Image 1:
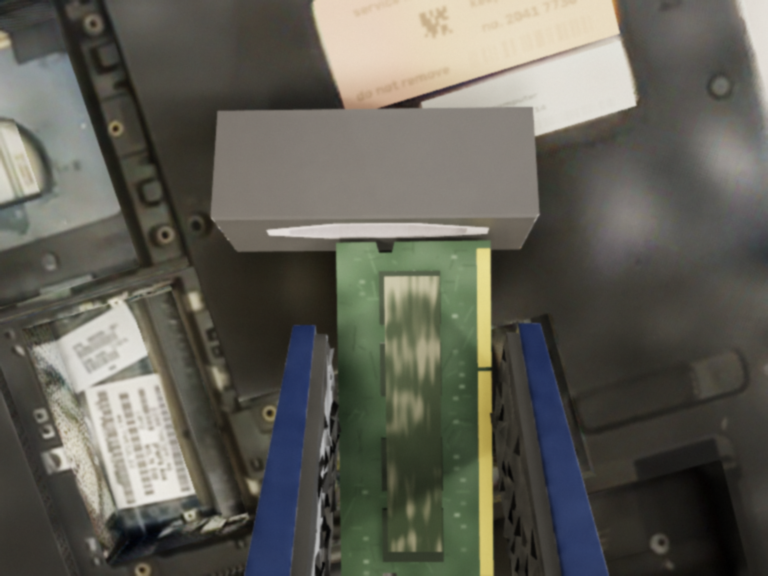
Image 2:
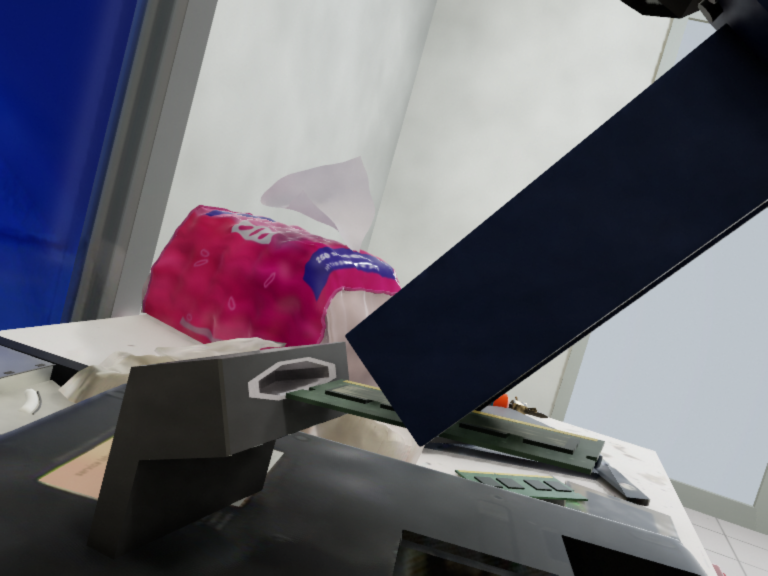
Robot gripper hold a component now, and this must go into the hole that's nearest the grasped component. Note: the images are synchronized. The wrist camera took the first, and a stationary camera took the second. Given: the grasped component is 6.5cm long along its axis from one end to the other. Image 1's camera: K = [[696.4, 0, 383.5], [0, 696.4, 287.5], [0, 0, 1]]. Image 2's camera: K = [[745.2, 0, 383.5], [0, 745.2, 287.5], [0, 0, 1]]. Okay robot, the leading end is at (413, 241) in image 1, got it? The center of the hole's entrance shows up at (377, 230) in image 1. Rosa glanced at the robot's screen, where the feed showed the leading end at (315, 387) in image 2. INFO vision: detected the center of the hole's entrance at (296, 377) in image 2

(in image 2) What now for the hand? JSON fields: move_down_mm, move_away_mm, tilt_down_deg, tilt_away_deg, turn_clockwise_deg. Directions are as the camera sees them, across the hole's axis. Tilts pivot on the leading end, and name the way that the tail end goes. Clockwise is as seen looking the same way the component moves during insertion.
{"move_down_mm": -2.8, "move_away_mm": -6.8, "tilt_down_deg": -16, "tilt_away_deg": -2, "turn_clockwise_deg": 0}
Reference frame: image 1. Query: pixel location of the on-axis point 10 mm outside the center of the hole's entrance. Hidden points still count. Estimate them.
(377, 283)
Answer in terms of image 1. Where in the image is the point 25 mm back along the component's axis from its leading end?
(414, 373)
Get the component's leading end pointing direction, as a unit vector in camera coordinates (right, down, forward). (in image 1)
[-0.01, -1.00, -0.03]
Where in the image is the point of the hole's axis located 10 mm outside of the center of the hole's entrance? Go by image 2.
(336, 374)
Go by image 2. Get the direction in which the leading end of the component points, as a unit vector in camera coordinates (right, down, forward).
[-0.92, -0.17, 0.36]
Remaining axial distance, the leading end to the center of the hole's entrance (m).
0.0011 m
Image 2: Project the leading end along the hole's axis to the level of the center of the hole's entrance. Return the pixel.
(311, 388)
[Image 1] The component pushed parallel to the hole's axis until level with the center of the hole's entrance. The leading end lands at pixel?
(412, 236)
